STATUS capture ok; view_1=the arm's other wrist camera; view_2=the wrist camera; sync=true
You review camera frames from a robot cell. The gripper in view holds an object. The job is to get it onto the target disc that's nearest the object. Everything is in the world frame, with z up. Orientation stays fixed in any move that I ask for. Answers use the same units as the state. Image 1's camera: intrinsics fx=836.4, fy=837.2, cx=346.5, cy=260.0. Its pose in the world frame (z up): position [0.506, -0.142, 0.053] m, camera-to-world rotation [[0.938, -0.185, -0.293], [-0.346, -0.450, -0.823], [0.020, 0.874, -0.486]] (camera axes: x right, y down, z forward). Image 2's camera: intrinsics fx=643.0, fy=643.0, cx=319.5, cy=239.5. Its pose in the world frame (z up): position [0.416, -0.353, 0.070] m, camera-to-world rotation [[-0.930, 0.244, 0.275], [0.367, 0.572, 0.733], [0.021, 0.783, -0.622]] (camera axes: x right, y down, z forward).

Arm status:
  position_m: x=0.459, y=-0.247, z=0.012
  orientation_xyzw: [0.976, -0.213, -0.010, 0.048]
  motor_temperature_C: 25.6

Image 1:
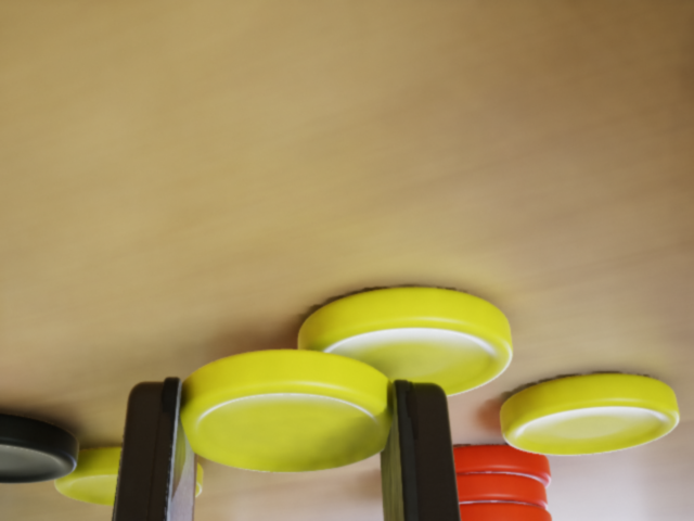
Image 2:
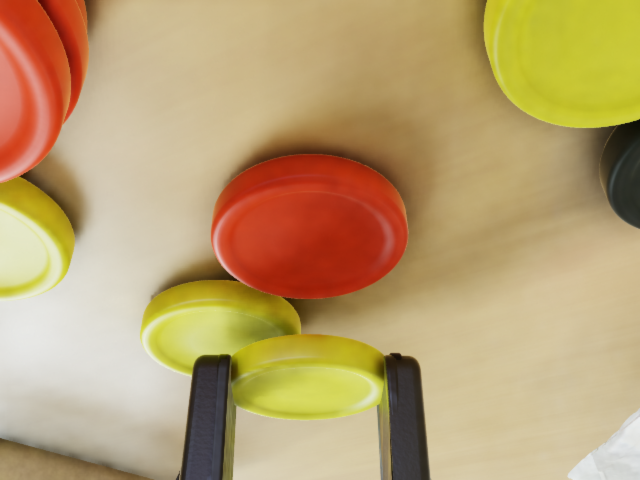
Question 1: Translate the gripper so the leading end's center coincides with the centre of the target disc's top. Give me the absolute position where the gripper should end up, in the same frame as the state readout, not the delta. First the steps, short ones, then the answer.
Now at x=0.459, y=-0.247, z=0.012
Move by x=0.016, y=-0.007, z=-0.005
x: 0.459 + 0.016 = 0.475
y: -0.247 - 0.007 = -0.254
z: 0.012 - 0.005 = 0.007
Answer: x=0.475, y=-0.254, z=0.007
